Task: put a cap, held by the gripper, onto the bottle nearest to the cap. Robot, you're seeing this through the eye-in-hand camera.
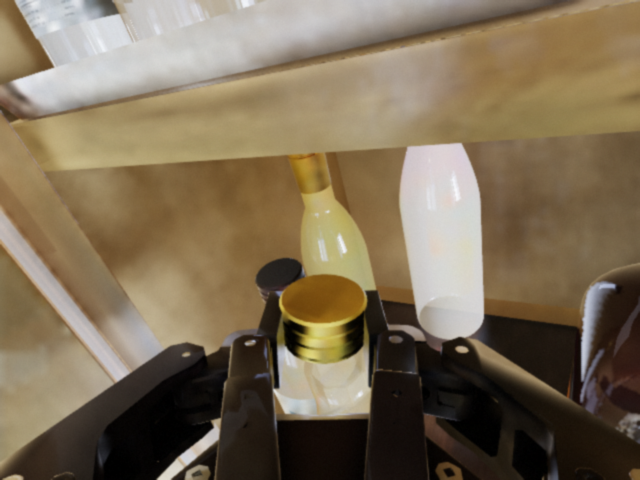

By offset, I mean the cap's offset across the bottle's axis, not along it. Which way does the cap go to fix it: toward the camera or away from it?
Away from the camera, 10 mm.
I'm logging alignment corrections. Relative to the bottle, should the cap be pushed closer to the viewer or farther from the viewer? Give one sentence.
It should be pushed farther from the viewer.
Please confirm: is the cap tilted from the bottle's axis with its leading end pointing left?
Yes
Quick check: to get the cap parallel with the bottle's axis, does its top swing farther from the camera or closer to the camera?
Closer
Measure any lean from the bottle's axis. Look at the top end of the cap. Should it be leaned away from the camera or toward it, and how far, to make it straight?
Toward the camera, 2.4 degrees
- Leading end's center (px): (324, 333)
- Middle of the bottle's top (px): (336, 361)
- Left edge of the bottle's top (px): (304, 373)
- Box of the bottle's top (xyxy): [304, 335, 370, 392]
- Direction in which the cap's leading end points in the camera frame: [0.04, 0.89, 0.46]
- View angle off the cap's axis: 49.0°
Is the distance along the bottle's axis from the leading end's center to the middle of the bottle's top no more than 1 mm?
No
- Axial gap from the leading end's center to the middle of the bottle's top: 30 mm
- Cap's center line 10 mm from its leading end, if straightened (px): (318, 316)
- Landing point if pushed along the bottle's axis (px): (340, 378)
